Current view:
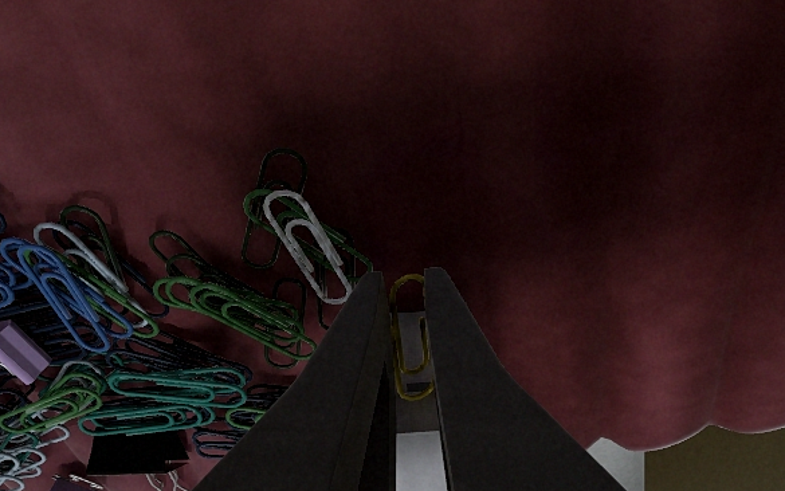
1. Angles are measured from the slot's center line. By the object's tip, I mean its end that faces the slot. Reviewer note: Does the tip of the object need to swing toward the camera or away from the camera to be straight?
The tip needs to swing 5° away from the camera.

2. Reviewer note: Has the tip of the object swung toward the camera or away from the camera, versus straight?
The tip has swung 5° toward the camera.

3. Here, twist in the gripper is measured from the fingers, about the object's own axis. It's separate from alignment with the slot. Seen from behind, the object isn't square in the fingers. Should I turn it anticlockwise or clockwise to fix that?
clockwise

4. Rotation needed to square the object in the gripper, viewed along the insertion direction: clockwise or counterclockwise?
Clockwise

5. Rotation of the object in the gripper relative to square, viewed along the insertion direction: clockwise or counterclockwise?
Counterclockwise

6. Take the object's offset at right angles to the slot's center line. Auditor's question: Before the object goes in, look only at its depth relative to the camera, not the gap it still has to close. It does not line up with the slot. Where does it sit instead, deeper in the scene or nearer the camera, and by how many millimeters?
Nearer the camera, 3 mm

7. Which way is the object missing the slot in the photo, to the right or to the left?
It's missing it to the left.

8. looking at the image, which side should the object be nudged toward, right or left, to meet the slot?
right

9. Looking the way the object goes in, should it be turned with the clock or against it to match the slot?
With it
